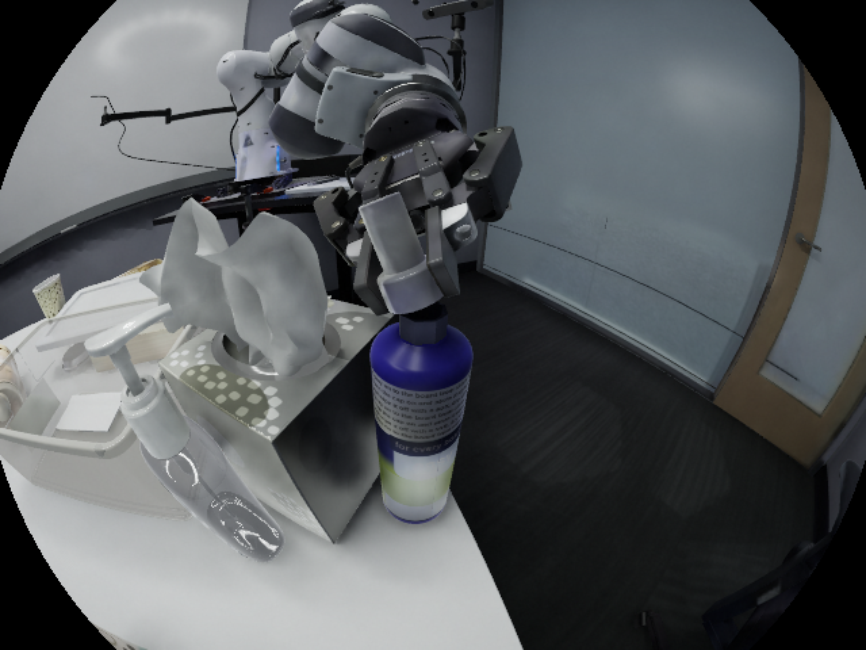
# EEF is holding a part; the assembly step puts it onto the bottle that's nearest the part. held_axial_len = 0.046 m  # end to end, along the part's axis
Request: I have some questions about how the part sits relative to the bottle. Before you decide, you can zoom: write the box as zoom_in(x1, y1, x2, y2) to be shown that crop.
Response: zoom_in(330, 180, 530, 380)
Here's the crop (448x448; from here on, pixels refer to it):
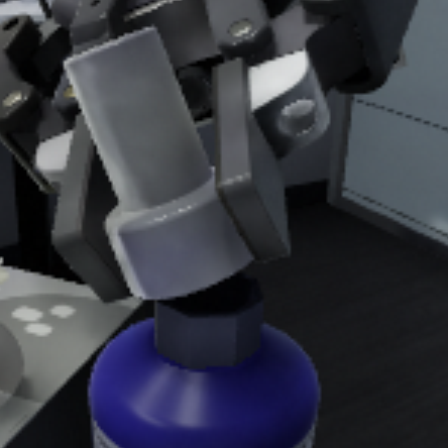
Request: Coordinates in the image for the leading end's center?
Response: [196, 262]
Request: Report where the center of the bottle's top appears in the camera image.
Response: [208, 289]
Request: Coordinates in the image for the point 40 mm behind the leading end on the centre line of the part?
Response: [121, 74]
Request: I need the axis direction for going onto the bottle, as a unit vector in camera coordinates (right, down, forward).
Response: [-0.05, 0.86, 0.52]
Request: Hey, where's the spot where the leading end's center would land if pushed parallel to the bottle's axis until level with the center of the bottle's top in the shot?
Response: [195, 289]
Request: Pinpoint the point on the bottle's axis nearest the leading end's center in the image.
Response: [209, 263]
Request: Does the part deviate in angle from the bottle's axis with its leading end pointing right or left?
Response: right
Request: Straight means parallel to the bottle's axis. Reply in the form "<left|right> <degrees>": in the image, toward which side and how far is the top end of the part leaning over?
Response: left 22
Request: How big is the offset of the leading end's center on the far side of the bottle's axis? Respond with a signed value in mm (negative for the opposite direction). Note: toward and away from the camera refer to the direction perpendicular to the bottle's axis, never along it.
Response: -0.1
